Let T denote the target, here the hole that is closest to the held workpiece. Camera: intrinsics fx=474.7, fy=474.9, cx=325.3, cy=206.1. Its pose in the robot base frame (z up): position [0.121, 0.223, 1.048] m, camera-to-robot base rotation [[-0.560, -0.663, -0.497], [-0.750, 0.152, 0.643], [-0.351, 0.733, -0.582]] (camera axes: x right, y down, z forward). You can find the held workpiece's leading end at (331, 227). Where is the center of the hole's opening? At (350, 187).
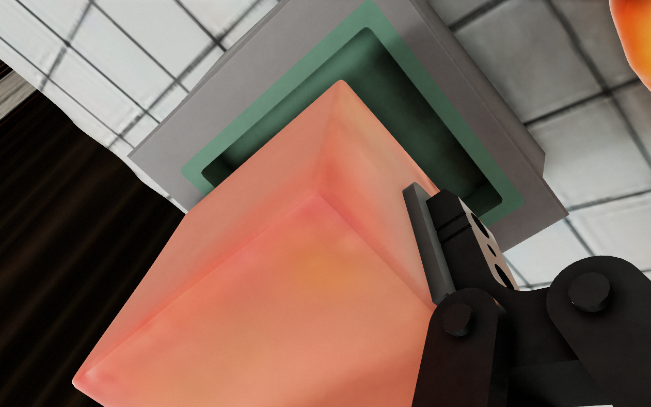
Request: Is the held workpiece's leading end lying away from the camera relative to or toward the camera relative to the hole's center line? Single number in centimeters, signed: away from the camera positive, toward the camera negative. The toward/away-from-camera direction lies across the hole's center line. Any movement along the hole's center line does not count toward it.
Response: 1.23
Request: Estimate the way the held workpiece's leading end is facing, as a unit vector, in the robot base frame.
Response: [-0.15, 0.43, -0.89]
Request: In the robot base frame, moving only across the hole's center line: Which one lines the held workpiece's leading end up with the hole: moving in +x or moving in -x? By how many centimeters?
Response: +x, 0.68 cm
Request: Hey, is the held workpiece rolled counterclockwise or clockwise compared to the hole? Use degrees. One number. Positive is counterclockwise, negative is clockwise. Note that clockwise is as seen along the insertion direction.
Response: 1
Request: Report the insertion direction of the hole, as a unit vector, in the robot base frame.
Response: [-0.15, 0.43, -0.89]
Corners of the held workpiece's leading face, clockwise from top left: (183, 214), (341, 76), (483, 239), (324, 337)
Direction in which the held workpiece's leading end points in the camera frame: [0.08, -0.49, 0.87]
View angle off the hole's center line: 27 degrees
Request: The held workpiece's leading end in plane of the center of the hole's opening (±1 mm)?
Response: No
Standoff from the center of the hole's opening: 0.54 cm
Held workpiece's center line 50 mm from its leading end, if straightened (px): (318, 339)
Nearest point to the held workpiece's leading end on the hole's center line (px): (350, 195)
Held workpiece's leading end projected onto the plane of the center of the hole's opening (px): (332, 218)
